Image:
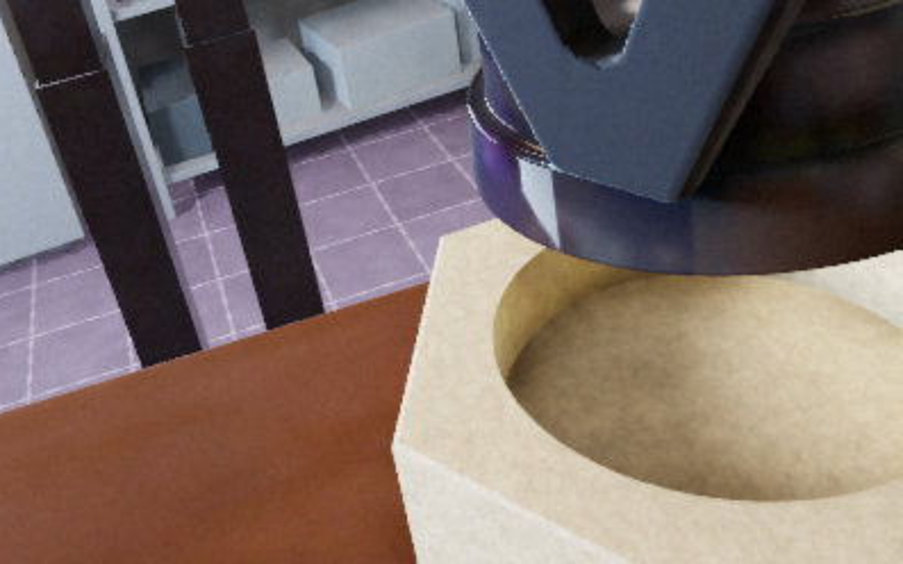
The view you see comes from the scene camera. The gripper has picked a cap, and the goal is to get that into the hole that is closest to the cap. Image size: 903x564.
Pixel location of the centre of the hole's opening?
(721, 322)
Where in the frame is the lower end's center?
(721, 135)
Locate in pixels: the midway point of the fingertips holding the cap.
(762, 54)
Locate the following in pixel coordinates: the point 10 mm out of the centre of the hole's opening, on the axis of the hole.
(721, 265)
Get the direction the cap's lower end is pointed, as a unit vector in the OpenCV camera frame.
[0.23, 0.86, 0.45]
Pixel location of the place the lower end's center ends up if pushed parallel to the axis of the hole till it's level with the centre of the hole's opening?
(719, 322)
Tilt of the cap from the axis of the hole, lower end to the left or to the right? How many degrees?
Right, 3 degrees
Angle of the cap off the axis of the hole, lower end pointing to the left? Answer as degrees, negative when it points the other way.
-3
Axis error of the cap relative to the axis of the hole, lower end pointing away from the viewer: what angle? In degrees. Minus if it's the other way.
-2
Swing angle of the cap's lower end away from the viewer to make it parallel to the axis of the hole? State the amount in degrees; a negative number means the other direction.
2
